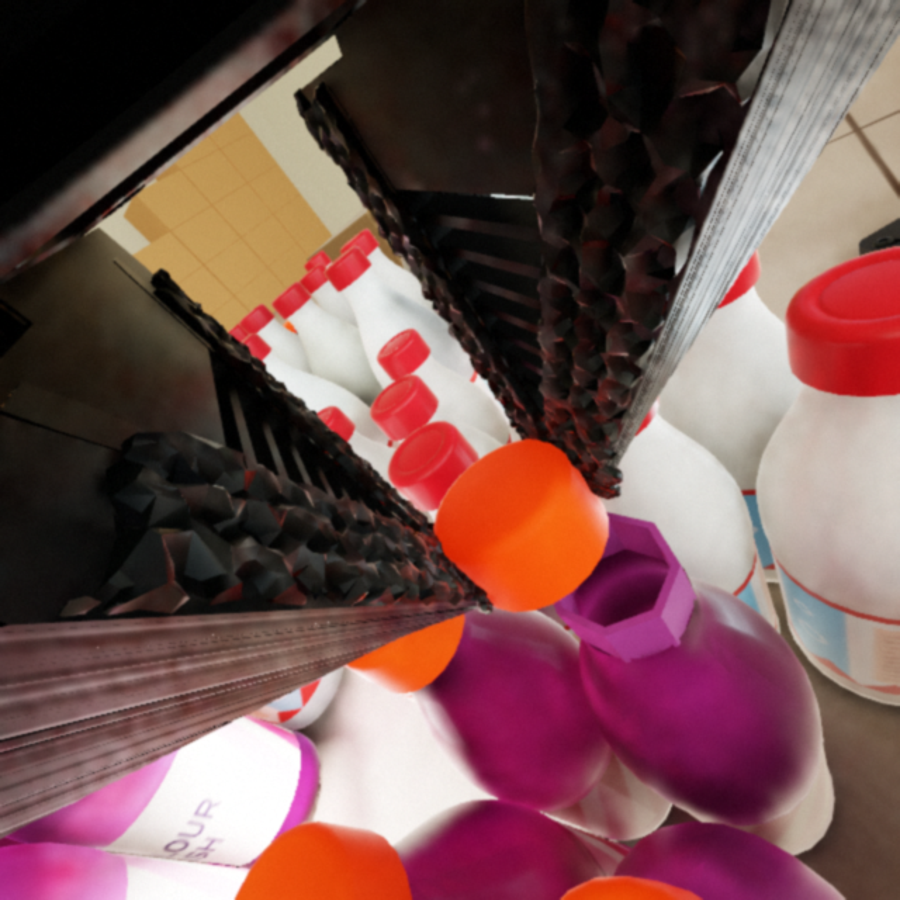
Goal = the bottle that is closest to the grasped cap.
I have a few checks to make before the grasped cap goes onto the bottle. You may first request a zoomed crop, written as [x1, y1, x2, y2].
[400, 420, 730, 750]
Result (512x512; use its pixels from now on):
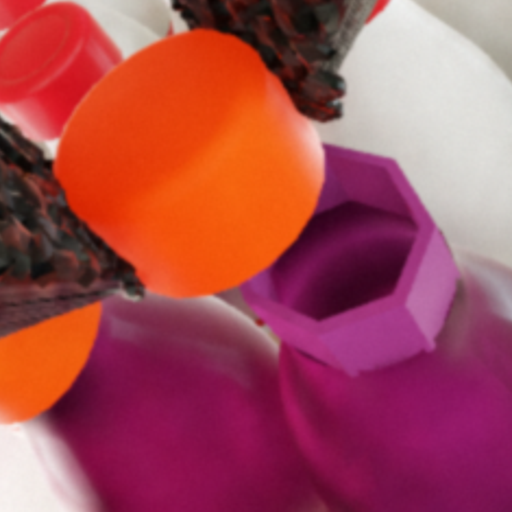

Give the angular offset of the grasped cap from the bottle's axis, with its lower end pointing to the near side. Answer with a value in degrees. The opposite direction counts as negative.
+8

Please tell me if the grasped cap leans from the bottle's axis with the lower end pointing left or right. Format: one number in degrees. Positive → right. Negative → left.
+1

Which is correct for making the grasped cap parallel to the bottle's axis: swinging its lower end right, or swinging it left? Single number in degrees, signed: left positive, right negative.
+1

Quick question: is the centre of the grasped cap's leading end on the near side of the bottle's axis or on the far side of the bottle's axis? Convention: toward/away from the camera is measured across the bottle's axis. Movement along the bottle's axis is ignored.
Far side

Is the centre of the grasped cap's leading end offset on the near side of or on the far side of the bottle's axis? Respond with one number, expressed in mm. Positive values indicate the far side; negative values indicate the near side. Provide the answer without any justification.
+10
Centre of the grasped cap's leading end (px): (210, 188)
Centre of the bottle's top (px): (320, 229)
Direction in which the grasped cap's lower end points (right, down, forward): [0.59, 0.69, 0.41]
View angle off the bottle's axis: 33°
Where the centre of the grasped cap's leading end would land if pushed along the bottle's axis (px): (230, 212)
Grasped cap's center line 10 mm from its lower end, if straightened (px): (173, 144)
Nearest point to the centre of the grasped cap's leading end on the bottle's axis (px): (302, 202)
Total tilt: 8°
